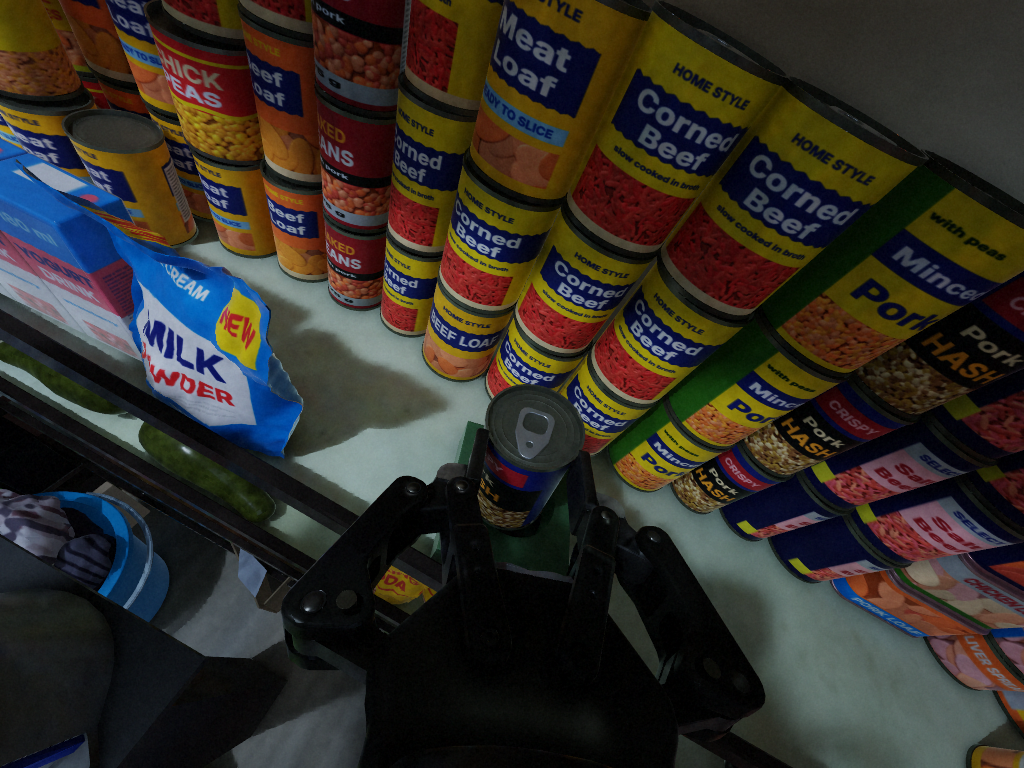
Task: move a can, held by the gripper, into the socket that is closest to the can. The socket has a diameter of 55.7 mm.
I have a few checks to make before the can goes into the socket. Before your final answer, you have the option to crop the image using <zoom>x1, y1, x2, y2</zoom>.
<zoom>420, 400, 590, 570</zoom>
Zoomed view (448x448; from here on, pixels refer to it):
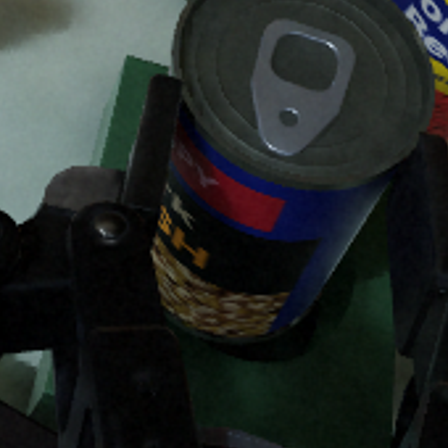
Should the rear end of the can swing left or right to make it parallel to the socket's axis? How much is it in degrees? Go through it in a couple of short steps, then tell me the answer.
Lower end at (230, 240)
50 mm back along its center line: (271, 142)
If it were straight, that would be at (296, 160)
The difference has a component of 23.9 px left
At about 4.34 px/mm, that's 23.9 / 4.34 = 5.5 mm
Its rear end leans asin(5.5 / 50) = 6° that way, so its lower end points right
Answer: right, 6 degrees
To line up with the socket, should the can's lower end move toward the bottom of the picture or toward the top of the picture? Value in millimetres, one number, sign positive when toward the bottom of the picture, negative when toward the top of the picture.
0.3
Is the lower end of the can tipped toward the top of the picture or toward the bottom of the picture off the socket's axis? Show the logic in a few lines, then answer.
Lower end at (230, 240)
50 mm back along its center line: (271, 142)
If it were straight, that would be at (296, 160)
The difference has a component of 15.0 px toward the top of the picture
At about 4.18 px/mm, that's 15.0 / 4.18 = 3.6 mm
Its rear end leans asin(3.6 / 50) = 4° that way, so its lower end points toward the bottom of the picture
Answer: down
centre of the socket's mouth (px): (256, 251)
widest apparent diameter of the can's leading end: 207 px
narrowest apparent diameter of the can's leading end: 189 px
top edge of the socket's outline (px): (256, 154)
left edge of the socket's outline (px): (153, 240)
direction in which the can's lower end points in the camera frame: [-0.19, 0.64, 0.74]
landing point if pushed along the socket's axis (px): (225, 247)
